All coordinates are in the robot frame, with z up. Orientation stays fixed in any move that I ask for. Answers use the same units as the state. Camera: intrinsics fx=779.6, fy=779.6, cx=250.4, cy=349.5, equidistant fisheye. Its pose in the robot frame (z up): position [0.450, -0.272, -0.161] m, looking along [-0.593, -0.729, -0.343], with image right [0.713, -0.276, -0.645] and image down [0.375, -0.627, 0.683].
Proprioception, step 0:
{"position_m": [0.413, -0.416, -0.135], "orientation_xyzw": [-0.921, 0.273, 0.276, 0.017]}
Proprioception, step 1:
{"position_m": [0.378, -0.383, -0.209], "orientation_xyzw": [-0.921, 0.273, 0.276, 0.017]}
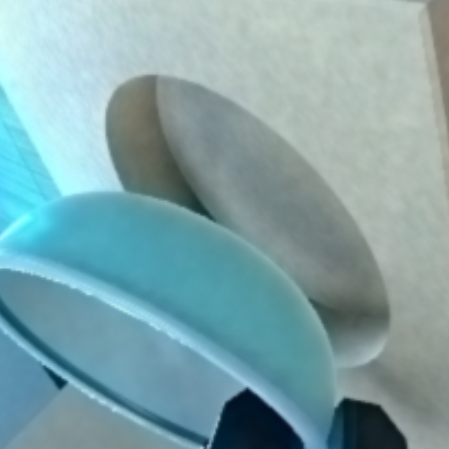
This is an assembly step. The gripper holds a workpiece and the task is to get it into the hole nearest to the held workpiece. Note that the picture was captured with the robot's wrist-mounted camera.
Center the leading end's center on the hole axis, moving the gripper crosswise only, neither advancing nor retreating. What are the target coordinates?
[0.380, -0.380, -0.209]
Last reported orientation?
[-0.921, 0.273, 0.276, 0.017]
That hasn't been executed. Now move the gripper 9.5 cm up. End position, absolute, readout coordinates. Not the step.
[0.378, -0.383, -0.114]
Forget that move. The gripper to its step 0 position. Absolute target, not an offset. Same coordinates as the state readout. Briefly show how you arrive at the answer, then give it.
Now at [0.378, -0.383, -0.209]
Move by [0.035, -0.033, 0.074]
x: 0.378 + 0.035 = 0.413
y: -0.383 - 0.033 = -0.416
z: -0.209 + 0.074 = -0.135
Answer: [0.413, -0.416, -0.135]
